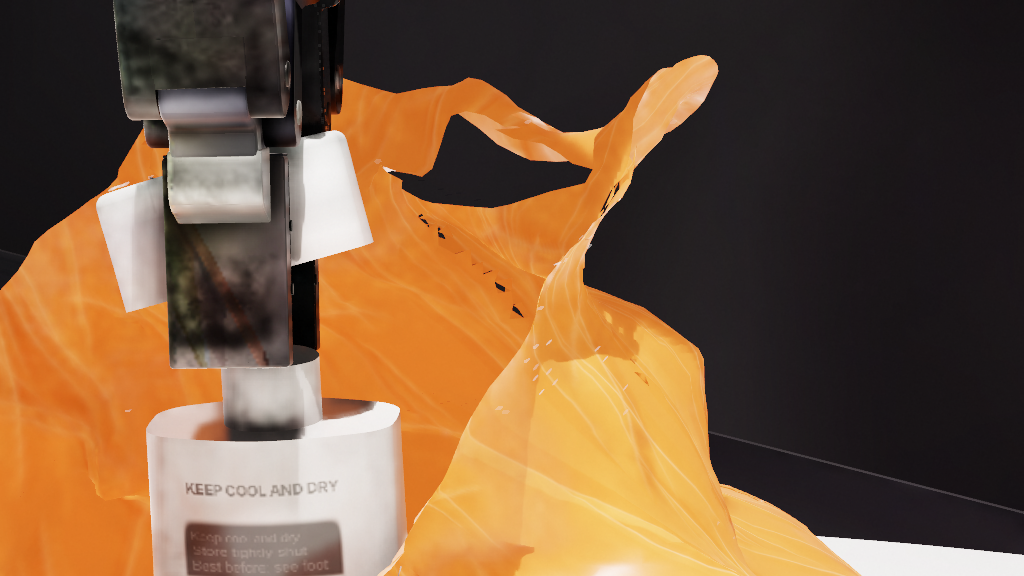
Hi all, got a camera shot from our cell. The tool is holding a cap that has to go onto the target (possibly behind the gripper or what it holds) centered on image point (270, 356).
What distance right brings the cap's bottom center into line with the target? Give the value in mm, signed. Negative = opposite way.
2.6

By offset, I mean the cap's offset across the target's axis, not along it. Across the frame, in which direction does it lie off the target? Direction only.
left

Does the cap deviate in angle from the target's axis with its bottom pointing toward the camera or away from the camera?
Toward

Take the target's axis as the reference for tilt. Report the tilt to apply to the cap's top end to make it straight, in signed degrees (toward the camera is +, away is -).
+11°

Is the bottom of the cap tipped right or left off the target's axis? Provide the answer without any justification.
Right

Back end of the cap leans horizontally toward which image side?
Left
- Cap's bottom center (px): (250, 277)
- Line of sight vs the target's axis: 77°
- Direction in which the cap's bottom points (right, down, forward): [0.27, 0.96, 0.04]
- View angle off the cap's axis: 89°
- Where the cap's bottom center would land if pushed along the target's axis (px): (255, 356)
